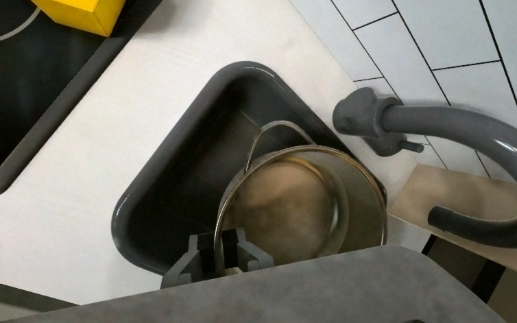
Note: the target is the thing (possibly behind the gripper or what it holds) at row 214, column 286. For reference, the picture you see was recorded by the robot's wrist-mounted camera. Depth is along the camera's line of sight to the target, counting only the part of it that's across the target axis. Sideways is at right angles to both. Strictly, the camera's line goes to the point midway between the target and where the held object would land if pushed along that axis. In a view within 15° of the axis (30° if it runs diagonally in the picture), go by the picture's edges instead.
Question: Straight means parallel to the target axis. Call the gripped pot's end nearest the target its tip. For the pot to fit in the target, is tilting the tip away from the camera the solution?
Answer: No
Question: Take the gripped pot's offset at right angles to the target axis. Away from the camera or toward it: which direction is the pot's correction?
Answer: Away from the camera.
